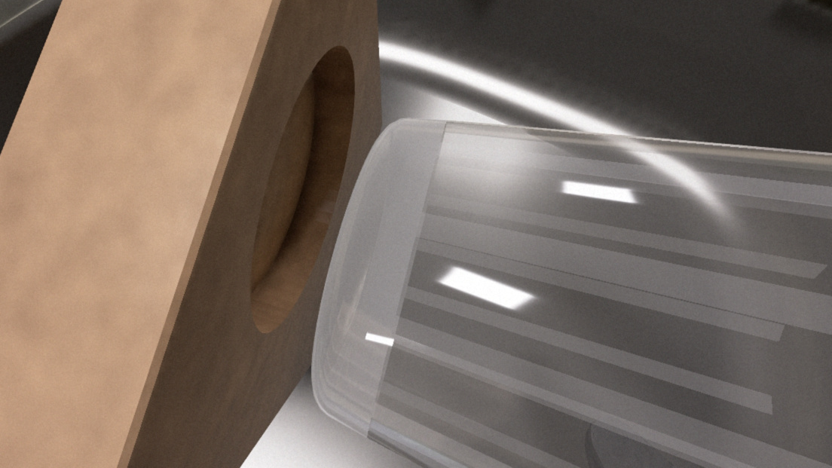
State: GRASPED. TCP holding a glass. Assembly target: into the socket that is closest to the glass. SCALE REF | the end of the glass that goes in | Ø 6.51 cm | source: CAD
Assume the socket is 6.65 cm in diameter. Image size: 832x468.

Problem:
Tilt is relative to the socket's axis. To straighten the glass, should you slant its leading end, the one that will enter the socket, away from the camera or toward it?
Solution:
toward
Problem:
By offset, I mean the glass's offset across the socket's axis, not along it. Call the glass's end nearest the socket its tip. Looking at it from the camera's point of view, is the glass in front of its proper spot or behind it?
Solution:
front
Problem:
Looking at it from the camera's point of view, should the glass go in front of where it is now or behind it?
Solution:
behind
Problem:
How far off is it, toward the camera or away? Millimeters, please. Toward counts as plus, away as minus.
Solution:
+3 mm
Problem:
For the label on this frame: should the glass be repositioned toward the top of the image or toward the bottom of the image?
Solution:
Top
